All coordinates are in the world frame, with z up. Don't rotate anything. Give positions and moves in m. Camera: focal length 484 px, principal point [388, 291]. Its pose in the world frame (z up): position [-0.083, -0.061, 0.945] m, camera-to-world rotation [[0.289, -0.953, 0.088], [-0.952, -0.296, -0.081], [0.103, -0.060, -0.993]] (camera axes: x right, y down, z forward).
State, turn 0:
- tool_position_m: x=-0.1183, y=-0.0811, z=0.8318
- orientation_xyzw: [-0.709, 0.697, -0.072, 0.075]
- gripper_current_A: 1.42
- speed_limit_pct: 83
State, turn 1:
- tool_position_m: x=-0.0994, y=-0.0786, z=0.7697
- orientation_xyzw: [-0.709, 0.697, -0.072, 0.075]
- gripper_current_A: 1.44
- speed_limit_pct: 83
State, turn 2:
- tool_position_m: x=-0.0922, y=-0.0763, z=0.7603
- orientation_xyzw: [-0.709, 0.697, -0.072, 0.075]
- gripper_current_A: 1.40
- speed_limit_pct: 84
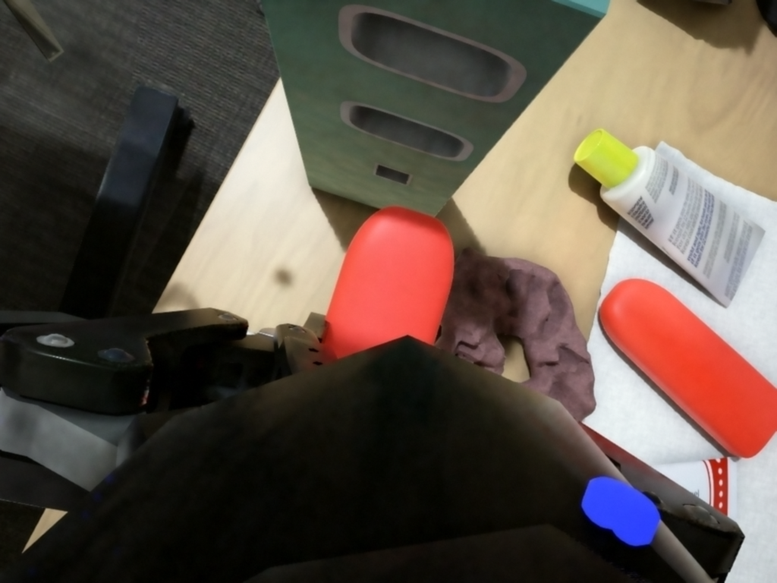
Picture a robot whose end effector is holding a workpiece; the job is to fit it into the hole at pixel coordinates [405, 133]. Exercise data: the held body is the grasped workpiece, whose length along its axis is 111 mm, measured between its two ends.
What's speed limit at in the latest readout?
84%

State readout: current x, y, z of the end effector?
x=-0.0922, y=-0.0763, z=0.7603

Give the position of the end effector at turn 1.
x=-0.0994, y=-0.0786, z=0.7697
